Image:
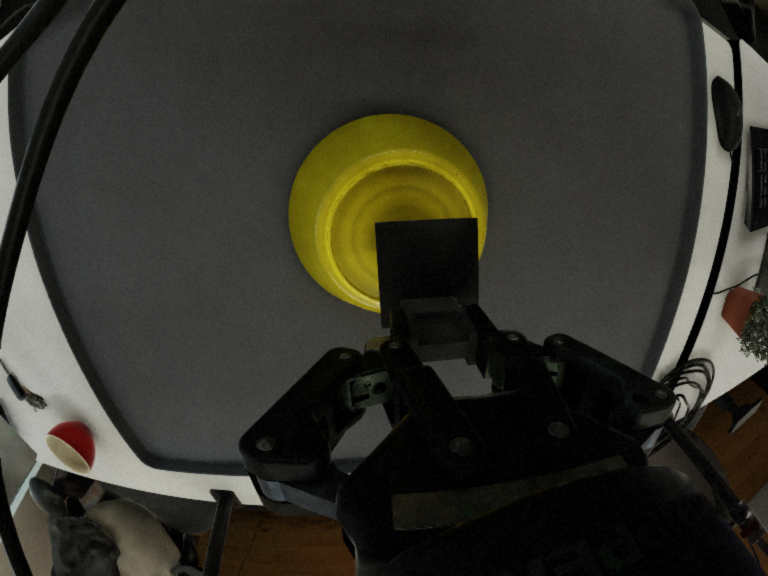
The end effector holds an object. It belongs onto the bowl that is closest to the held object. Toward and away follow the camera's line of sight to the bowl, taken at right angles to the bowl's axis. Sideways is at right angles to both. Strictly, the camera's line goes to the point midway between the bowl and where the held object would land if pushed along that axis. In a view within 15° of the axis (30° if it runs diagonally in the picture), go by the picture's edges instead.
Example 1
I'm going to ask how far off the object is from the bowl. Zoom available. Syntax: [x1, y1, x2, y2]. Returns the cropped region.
[290, 120, 590, 420]
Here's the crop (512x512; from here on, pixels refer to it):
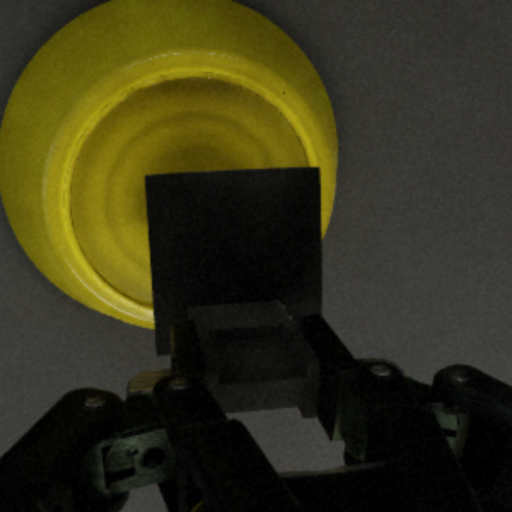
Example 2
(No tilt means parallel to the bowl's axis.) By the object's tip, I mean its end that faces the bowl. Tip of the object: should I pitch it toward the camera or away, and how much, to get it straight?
Toward, 8°
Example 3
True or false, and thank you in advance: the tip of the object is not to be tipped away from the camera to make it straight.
True
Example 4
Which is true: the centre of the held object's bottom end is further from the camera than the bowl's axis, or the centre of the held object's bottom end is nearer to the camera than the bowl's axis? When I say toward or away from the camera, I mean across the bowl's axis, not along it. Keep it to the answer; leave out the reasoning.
further
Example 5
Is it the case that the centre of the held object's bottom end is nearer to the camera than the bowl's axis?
no
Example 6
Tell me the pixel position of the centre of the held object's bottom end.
(235, 259)
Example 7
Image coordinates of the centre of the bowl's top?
(193, 200)
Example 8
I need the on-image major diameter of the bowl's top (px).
292 px
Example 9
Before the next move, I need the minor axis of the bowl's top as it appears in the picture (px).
276 px
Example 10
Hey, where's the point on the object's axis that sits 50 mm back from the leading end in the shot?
(266, 310)
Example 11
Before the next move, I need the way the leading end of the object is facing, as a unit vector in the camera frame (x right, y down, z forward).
[-0.03, -0.31, 0.95]
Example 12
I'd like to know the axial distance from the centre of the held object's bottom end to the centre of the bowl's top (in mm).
43 mm
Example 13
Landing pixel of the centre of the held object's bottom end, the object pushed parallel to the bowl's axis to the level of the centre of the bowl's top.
(212, 218)
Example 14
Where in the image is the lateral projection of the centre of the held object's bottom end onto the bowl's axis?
(214, 238)
